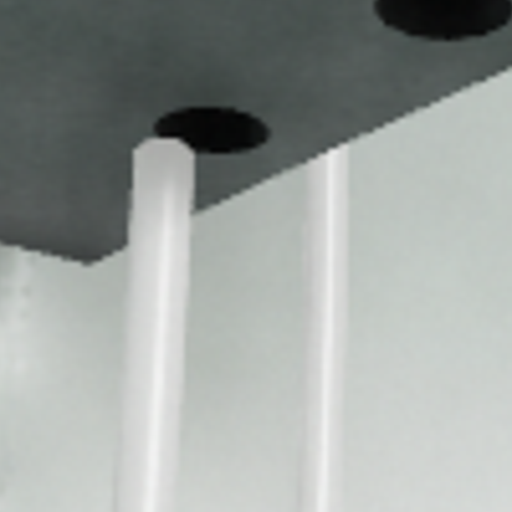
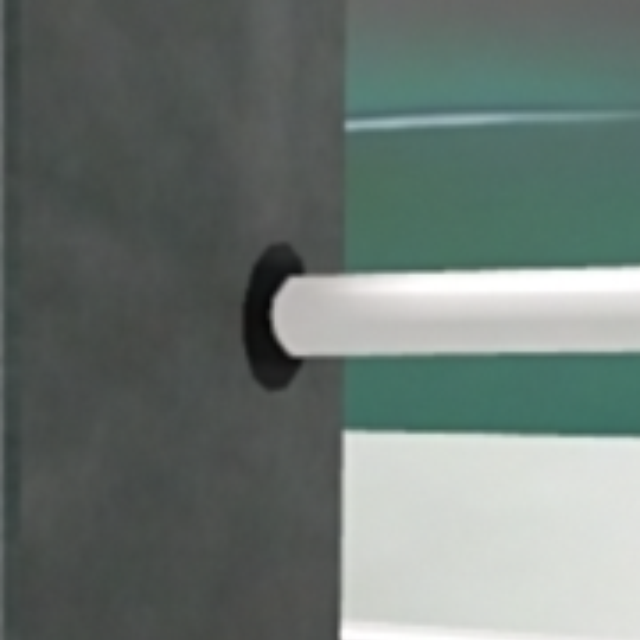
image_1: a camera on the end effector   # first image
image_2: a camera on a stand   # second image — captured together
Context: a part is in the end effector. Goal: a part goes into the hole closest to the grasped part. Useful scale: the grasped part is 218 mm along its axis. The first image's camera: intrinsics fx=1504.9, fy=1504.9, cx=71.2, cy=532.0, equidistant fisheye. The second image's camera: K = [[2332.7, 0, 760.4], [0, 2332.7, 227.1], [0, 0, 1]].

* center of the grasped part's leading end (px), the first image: (164, 147)
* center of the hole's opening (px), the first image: (212, 131)
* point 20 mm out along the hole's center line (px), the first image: (199, 372)
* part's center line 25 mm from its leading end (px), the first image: (146, 459)
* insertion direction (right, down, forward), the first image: [0.07, -0.99, 0.14]
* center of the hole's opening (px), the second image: (277, 317)
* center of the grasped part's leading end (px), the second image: (286, 316)
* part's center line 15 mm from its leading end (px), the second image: (522, 311)
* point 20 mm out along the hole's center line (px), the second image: (586, 329)
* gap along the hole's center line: 2.9 mm
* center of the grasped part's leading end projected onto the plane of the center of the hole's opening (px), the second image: (242, 314)
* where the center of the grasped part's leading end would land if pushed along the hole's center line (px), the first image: (166, 113)
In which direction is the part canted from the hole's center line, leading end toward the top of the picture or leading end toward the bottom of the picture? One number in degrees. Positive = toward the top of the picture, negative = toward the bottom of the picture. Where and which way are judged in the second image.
-3
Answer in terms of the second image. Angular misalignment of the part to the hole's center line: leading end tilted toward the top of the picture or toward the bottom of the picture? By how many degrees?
down, 3 deg
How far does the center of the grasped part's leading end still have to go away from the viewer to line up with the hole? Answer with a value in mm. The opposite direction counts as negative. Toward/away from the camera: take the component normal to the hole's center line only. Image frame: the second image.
4.7
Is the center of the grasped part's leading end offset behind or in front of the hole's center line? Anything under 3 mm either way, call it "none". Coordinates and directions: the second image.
in front
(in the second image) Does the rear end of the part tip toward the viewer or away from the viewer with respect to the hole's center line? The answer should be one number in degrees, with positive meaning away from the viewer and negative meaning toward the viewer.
-2
